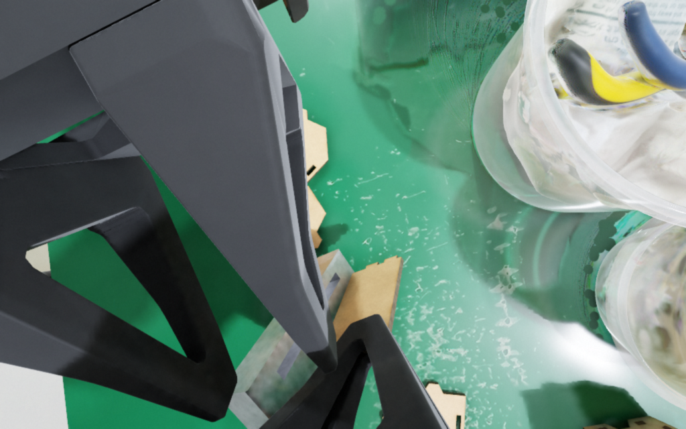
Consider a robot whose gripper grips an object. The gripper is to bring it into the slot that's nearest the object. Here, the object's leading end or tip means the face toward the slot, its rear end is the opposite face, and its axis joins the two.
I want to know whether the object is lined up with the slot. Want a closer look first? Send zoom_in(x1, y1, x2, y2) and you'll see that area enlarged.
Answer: zoom_in(220, 189, 460, 429)
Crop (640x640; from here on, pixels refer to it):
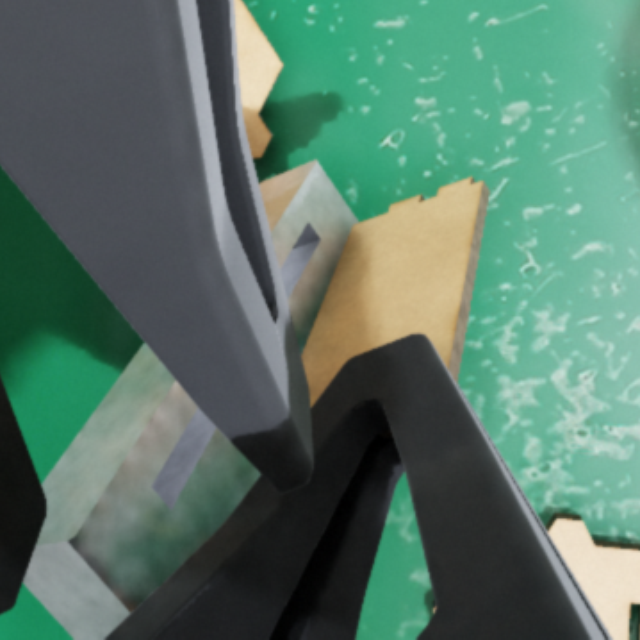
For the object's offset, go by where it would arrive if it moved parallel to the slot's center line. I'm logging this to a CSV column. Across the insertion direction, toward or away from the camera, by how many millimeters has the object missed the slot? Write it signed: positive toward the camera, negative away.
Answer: -17.4
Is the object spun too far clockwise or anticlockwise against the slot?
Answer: anticlockwise
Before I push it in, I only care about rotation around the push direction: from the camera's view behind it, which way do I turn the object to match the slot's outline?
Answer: Clockwise
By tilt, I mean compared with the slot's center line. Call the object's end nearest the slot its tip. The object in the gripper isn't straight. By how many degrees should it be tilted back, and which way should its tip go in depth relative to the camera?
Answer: 4°, tip away from the camera
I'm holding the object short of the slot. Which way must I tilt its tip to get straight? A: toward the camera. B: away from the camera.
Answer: B
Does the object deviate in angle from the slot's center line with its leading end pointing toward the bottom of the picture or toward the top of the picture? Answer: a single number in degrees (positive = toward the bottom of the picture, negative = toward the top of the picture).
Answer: 0
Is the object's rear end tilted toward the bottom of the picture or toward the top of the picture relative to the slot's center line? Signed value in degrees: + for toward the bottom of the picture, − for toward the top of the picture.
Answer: 0
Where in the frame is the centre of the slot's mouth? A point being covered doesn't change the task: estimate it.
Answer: [252, 339]
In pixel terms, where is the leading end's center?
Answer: [322, 318]
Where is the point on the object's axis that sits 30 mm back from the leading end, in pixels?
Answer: [464, 278]
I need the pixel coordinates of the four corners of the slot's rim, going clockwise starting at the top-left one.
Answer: [308, 221], [321, 239], [171, 510], [151, 486]
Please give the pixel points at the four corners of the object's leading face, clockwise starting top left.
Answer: [353, 224], [360, 234], [280, 446], [270, 433]
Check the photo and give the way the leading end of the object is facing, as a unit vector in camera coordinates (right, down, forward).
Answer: [-0.81, 0.37, 0.45]
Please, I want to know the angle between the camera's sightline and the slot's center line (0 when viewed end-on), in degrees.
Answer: 48 degrees
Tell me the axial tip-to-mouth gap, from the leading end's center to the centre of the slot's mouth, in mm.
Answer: 2.2 mm
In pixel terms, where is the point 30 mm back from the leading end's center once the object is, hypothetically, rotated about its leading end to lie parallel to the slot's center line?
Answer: [459, 279]
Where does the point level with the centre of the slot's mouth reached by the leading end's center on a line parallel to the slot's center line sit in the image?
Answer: [313, 321]
